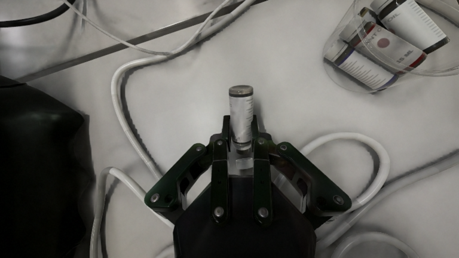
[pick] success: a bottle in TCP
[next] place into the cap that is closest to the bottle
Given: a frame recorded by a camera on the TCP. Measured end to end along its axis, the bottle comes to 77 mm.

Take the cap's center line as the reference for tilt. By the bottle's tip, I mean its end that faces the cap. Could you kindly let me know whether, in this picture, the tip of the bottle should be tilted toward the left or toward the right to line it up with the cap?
The tip should be tilted toward the right.

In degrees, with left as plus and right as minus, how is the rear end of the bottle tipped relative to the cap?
-6°

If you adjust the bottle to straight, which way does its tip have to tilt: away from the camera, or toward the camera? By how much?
Toward the camera, 34 degrees
